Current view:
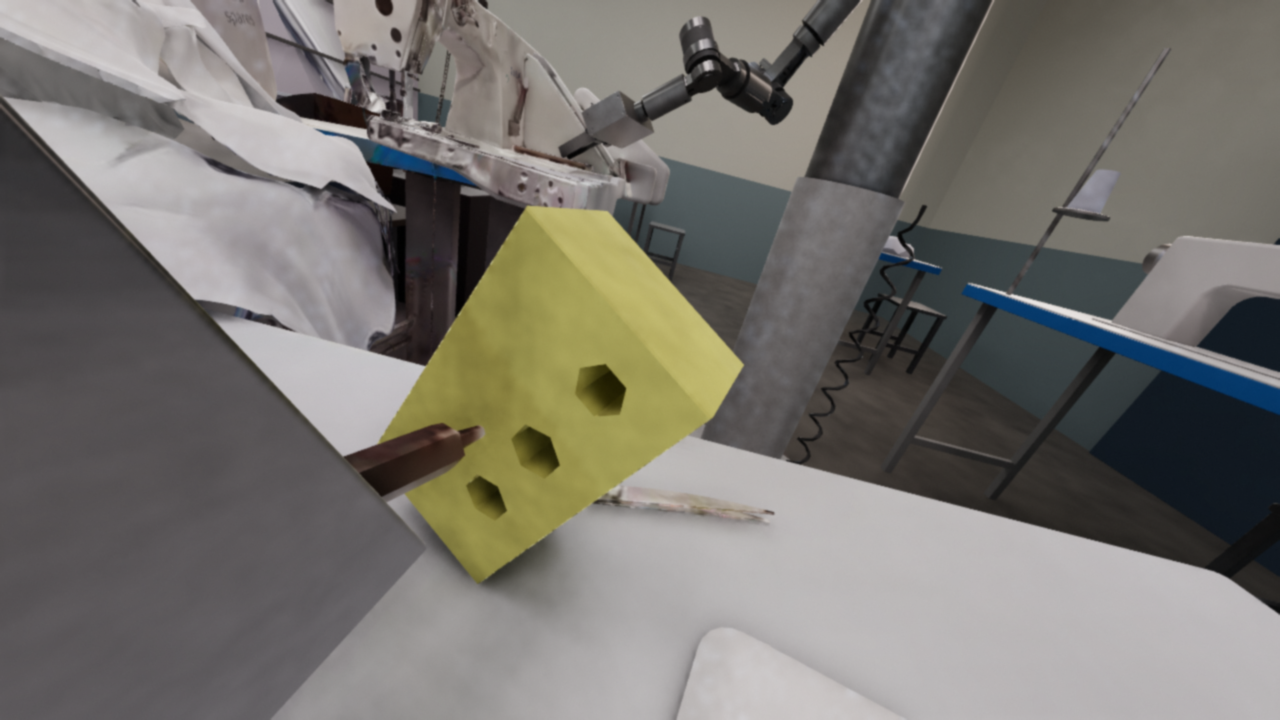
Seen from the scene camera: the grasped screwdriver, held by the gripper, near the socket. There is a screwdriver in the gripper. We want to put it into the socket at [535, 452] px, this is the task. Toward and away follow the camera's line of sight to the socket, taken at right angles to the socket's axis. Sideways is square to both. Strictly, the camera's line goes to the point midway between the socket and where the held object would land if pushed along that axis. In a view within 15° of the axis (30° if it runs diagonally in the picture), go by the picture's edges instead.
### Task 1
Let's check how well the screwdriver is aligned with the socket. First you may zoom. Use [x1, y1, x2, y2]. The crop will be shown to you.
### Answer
[290, 240, 610, 560]
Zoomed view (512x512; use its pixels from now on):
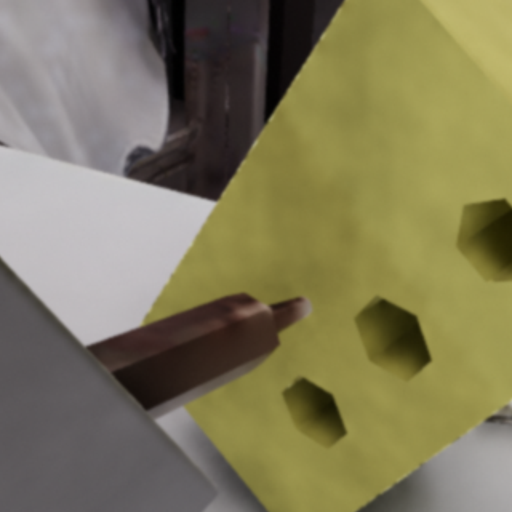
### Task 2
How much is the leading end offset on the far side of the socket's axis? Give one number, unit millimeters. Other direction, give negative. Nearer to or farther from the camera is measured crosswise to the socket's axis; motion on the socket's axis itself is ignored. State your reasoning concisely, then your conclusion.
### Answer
Leading end at [305, 306], socket at [392, 339]
Gap along the axis ≈ 4.4 mm
Pushed straight in, it lands at [332, 289]
Its miss has a component of 21.4 px away from the camera
Scale that way ≈ 5.68 px/mm
Offset = 21.4 / 5.68 = 3.8 mm
Answer: 3.8
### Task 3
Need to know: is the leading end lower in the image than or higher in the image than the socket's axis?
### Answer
Higher
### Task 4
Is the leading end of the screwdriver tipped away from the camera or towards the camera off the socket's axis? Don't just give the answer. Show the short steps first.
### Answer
Leading end at [305, 306]
10 mm back along its center line: [228, 338]
If it were straight, that would be at [230, 350]
The difference has a component of 3.9 px towards the camera
At about 5.74 px/mm, that's 3.9 / 5.74 = 0.7 mm
Its tail end leans asin(0.7 / 10) = 4° that way, so its leading end points away from the camera
Answer: Away
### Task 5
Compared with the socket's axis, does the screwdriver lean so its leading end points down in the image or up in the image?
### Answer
Down
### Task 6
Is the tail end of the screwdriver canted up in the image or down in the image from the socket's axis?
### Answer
Up
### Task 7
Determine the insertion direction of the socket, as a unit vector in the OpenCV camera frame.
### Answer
[0.41, -0.29, 0.87]
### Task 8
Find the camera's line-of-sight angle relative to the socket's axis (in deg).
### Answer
49 degrees
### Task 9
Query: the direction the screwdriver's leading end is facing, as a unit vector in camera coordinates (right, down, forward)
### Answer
[0.42, -0.17, 0.89]
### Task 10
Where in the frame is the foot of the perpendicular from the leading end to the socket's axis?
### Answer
[367, 358]
